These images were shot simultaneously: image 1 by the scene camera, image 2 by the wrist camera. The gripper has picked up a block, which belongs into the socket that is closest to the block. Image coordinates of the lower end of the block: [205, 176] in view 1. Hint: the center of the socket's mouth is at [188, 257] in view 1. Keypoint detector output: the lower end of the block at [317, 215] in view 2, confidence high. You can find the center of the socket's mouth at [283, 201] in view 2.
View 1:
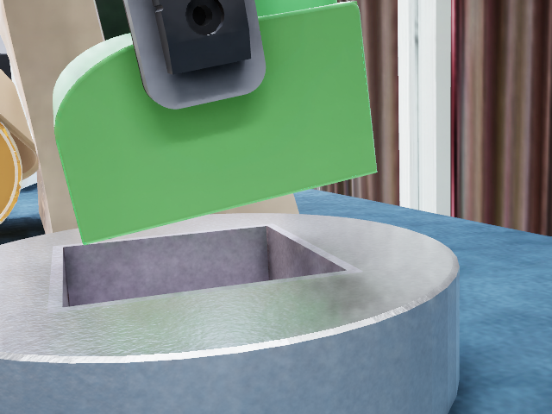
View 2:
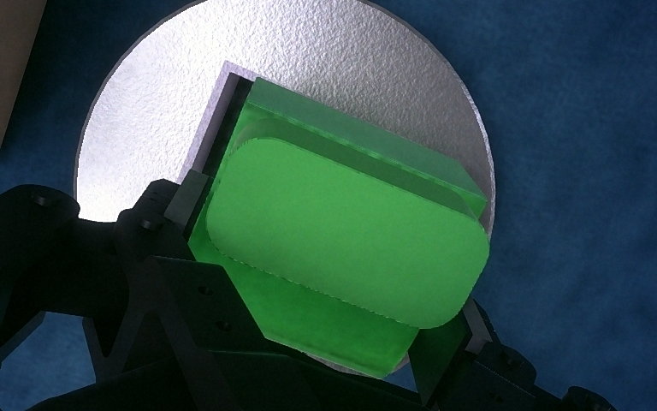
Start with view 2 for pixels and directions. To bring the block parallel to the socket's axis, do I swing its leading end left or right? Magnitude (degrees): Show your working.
Leading end at [317, 215]
50 mm back along its center line: [320, 290]
If it were straight, that would be at [310, 251]
The difference has a component of 9.7 px right
At about 4.44 px/mm, that's 9.7 / 4.44 = 2.2 mm
Its tail end leans asin(2.2 / 50) = 3° that way, so its leading end points left
So: 3 degrees right
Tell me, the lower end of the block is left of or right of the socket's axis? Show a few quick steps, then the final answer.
Leading end at [317, 215], socket at [283, 201]
Gap along the axis ≈ 22.4 mm
Pushed straight in, it lands at [319, 204]
Its miss has a component of 35.9 px right
Scale that way ≈ 3.05 px/mm
Offset = 35.9 / 3.05 = 11.8 mm
So: right
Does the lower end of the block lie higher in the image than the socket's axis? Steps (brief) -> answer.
Leading end at [317, 215], socket at [283, 201]
Gap along the axis ≈ 22.4 mm
Pushed straight in, it lands at [319, 204]
Its miss has a component of 2.7 px down in the image
Scale that way ≈ 3.02 px/mm
Offset = 2.7 / 3.02 = 0.9 mm
So: no
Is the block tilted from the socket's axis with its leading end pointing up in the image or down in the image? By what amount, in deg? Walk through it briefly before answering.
Leading end at [317, 215]
50 mm back along its center line: [320, 290]
If it were straight, that would be at [310, 251]
The difference has a component of 39.4 px down in the image
At about 4.33 px/mm, that's 39.4 / 4.33 = 9.1 mm
Its tail end leans asin(9.1 / 50) = 10° that way, so its leading end points up in the image
So: 10 degrees up
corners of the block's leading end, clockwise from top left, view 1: [72, 178], [282, 132], [378, 173], [83, 246]
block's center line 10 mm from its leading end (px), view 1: [198, 136]
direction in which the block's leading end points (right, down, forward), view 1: [0.15, 0.94, 0.30]
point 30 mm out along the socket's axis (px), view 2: [275, 216]
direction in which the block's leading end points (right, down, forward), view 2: [-0.03, -0.33, 0.95]
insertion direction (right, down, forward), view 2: [0.01, -0.15, 0.99]
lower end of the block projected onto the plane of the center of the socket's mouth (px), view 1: [211, 264]
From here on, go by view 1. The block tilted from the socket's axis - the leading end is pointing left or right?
right
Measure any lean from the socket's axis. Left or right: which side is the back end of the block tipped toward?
Left
